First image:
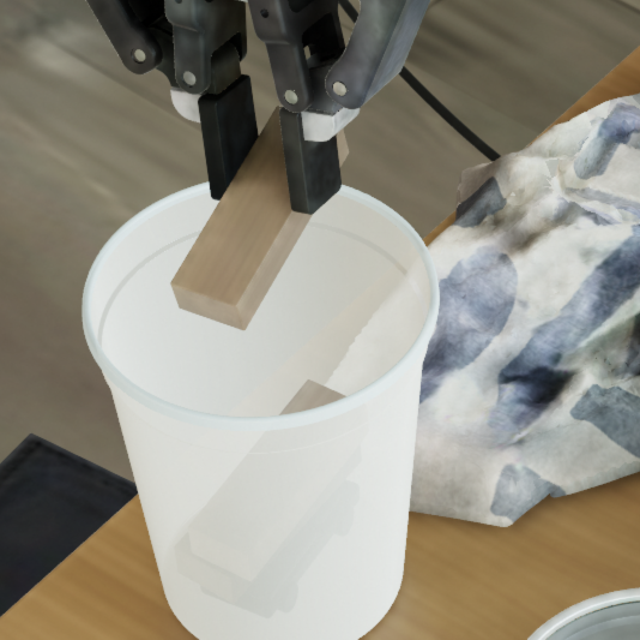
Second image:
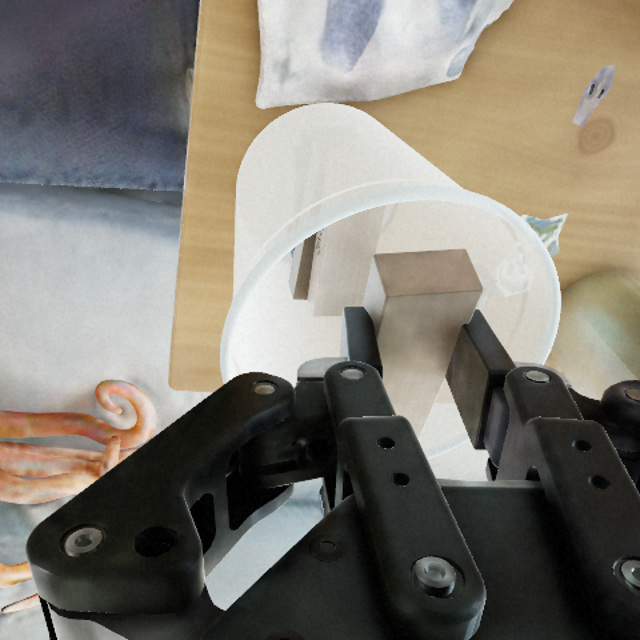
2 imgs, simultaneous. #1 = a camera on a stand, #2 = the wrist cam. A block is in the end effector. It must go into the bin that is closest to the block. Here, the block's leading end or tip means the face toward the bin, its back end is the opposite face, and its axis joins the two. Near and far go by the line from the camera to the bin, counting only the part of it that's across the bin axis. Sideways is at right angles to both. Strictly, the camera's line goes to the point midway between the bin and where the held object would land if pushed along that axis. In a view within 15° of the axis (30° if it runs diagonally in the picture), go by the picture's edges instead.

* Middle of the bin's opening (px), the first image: (260, 293)
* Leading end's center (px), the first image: (265, 229)
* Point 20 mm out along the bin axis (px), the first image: (256, 247)
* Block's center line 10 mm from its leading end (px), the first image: (259, 212)
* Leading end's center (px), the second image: (393, 344)
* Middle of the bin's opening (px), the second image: (394, 357)
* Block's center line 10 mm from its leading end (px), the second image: (401, 370)
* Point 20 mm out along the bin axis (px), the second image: (412, 397)
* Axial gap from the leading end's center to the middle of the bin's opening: 12.4 mm
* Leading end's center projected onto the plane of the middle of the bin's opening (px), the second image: (382, 320)
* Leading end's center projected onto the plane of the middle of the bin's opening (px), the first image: (267, 257)
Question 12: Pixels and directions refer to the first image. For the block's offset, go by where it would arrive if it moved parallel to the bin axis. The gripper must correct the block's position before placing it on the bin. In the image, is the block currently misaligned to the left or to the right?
To the right
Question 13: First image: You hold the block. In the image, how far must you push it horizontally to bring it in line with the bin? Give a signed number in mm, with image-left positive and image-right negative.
+3.2 mm
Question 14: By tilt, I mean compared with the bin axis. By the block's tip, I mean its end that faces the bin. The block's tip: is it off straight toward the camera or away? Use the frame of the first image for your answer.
Away, by 12°.
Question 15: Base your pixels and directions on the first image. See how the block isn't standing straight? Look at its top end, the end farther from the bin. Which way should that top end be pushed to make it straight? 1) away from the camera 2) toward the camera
1
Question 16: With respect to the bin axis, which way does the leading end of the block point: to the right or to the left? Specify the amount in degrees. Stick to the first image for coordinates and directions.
Right, 7°
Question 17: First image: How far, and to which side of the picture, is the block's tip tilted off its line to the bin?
7° to the right
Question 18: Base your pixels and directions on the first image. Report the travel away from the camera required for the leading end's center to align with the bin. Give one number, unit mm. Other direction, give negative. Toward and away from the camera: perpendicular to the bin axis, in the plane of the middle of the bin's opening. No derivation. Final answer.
-16.5
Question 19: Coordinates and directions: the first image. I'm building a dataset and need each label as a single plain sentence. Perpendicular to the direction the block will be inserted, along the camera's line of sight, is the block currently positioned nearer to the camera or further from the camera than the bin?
It is positioned further from the camera.
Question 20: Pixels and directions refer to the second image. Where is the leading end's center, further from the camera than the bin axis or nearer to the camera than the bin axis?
Nearer
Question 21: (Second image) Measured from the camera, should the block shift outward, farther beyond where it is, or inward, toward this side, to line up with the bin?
Outward
